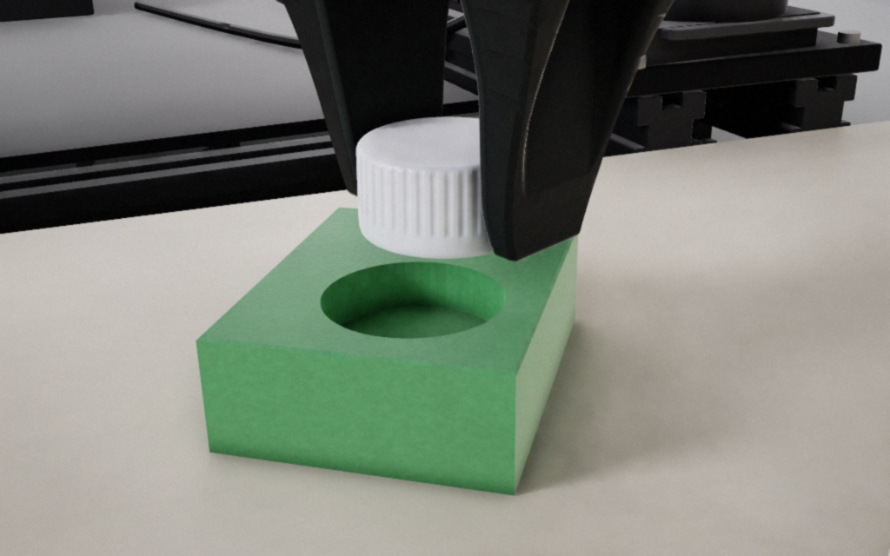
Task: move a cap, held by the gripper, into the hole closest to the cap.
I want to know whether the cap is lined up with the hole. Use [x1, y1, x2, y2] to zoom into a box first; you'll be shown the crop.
[190, 50, 660, 520]
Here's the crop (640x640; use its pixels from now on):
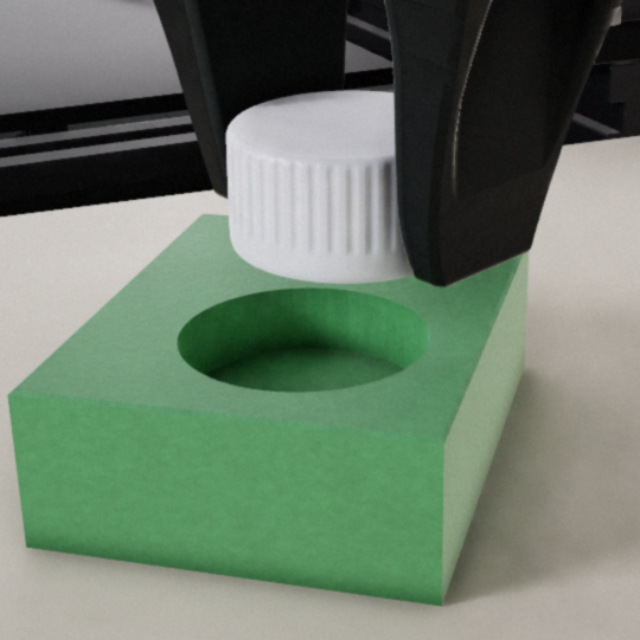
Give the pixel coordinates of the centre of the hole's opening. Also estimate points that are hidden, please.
x=303, y=335
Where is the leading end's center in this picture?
x=349, y=237
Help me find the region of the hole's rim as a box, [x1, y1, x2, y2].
[178, 288, 429, 392]
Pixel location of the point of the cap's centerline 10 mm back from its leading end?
x=348, y=174
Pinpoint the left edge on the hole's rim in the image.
x=177, y=338
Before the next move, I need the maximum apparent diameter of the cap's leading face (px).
237
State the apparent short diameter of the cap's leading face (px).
88
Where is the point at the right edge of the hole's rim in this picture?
x=429, y=333
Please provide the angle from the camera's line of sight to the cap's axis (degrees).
68.1
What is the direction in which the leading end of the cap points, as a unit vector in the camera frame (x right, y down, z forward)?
[0.01, 0.91, 0.42]
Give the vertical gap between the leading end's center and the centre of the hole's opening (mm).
12.8
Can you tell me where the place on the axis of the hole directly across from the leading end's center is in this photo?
x=301, y=255
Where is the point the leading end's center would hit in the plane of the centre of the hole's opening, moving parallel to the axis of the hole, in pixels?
x=350, y=314
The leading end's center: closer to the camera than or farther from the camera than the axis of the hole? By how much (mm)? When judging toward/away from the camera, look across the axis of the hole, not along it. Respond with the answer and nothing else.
7.6 mm farther
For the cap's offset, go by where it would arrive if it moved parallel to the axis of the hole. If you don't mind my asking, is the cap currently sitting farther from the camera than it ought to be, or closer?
farther
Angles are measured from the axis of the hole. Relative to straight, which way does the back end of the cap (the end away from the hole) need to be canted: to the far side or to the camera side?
Far side
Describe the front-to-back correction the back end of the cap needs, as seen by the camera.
Leaning away from the camera
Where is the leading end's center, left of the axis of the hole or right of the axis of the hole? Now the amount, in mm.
7.1 mm right
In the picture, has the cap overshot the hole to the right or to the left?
It has overshot to the right.
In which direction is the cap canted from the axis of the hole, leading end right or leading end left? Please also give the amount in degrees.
0.0°
